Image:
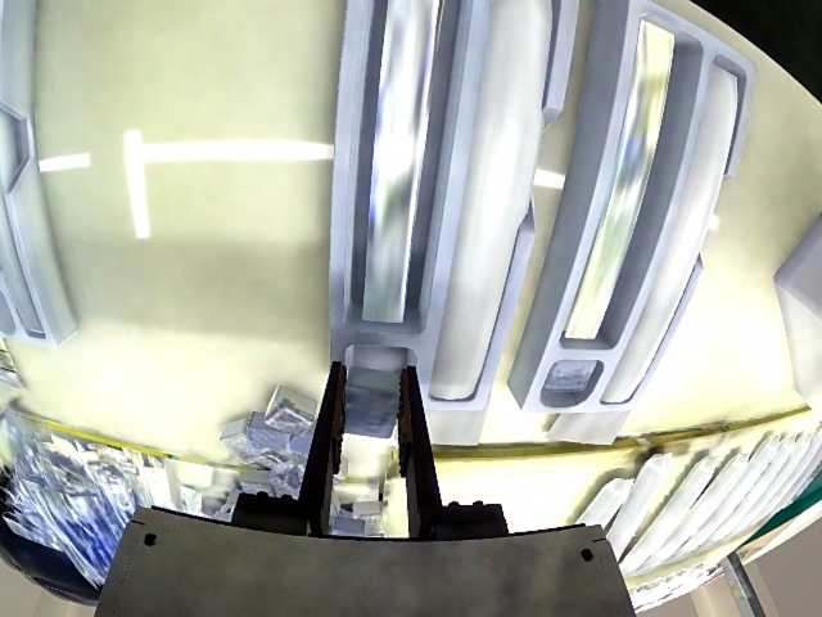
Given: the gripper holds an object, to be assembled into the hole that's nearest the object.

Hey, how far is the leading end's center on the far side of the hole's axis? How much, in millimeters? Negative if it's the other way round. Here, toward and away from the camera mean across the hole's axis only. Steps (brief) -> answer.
Leading end at (370, 392), hole at (379, 372)
Gap along the axis ≈ 13.1 mm
Pushed straight in, it lands at (371, 375)
Its miss has a component of 2.8 px away from the camera
Scale that way ≈ 1.39 px/mm
Offset = 2.8 / 1.39 = 2.0 mm
=> 2.0
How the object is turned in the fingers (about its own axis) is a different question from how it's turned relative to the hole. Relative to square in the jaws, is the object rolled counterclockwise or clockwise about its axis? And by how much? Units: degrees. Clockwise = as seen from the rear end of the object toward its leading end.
7° clockwise
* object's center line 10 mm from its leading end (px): (369, 405)
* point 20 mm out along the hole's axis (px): (378, 399)
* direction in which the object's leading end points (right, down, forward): [-0.05, -0.47, 0.88]
